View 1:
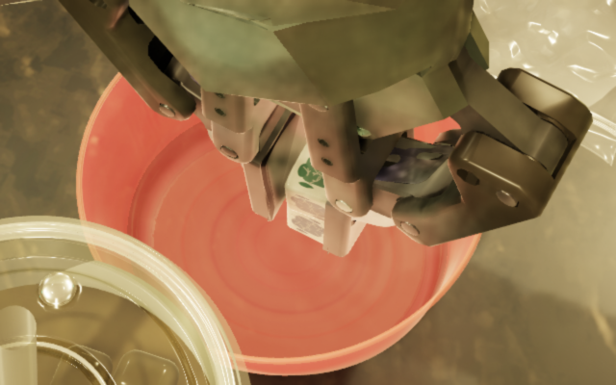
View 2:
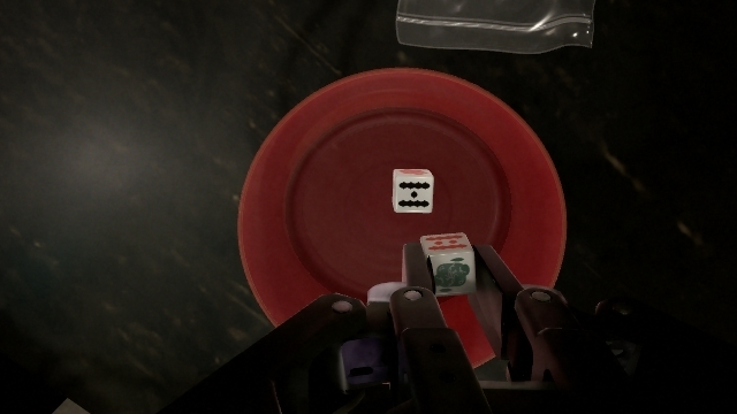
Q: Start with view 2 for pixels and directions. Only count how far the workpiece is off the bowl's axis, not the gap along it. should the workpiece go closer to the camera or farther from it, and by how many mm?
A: closer to the camera, 8.4 mm
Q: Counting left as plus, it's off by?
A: -13.3 mm
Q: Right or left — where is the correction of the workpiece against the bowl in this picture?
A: Left
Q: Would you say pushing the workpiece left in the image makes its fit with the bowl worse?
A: No
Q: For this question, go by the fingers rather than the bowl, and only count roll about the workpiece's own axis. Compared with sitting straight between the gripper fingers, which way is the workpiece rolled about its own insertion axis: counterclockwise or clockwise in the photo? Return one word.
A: counterclockwise
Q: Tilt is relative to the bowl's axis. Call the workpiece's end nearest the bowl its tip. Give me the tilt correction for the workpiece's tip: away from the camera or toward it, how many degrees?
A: Away from the camera, 5.2°
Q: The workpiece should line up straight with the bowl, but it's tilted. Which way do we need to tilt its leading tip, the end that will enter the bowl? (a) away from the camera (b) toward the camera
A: a
